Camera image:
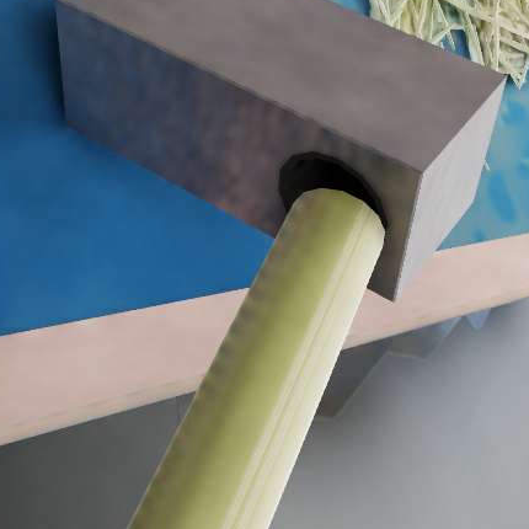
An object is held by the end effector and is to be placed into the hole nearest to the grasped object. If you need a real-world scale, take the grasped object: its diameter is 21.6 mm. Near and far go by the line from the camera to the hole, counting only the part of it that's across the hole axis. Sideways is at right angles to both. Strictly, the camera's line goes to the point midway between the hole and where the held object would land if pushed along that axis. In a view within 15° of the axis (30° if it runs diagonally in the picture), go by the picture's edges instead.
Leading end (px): (337, 224)
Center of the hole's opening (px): (331, 206)
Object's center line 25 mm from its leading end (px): (298, 311)
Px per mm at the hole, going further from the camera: 2.9
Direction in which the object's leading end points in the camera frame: [0.34, -0.64, 0.69]
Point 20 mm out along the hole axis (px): (280, 259)
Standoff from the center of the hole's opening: 0.32 cm
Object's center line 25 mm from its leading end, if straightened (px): (273, 295)
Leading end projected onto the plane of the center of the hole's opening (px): (345, 216)

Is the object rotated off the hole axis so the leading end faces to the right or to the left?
Left

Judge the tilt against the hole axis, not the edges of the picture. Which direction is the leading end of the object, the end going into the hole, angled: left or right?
left

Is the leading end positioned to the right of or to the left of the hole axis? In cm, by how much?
Right, 0.38 cm

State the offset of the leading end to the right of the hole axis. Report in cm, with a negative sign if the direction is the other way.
0.38
